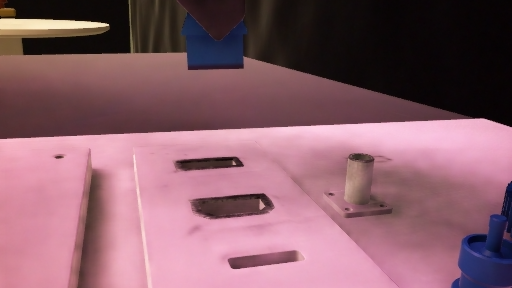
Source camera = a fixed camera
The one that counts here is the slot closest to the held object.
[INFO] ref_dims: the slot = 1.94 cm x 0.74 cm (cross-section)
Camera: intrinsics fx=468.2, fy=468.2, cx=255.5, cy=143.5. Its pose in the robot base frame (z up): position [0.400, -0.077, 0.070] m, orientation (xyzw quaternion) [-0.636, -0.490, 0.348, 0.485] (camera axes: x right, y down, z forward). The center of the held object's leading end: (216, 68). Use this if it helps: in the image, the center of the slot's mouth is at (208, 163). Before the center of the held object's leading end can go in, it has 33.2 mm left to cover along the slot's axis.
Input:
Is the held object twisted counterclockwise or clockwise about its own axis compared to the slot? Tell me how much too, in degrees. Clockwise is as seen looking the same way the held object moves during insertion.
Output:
Clockwise, 13°
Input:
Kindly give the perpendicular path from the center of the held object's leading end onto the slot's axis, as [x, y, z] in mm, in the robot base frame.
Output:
[0.9, -2.5, 0.0]
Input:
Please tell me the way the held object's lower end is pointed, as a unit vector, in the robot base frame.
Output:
[0.03, 0.04, -1.00]
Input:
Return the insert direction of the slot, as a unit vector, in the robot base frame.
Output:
[0.00, 0.00, -1.00]
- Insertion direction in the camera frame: [-0.03, 0.96, 0.29]
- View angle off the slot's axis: 71°
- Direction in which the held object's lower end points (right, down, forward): [0.02, 0.96, 0.27]
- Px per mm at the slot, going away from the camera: 0.9
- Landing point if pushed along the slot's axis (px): (215, 161)
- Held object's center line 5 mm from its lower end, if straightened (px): (216, 53)
